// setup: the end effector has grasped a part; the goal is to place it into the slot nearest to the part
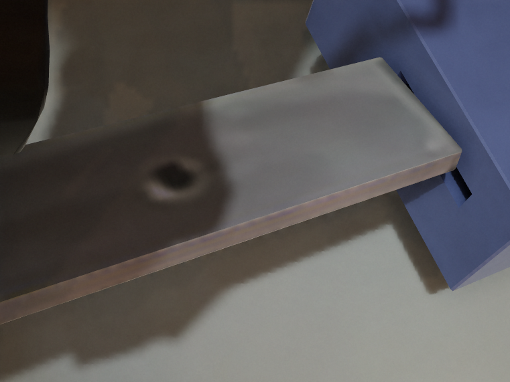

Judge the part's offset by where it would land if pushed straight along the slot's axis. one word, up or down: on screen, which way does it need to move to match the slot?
down
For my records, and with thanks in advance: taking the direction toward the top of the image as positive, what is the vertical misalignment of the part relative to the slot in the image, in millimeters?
+6.5 mm
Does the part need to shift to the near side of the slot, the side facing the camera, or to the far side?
far
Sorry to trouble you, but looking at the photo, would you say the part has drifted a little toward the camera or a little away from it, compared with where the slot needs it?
toward
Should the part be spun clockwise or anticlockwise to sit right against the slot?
clockwise
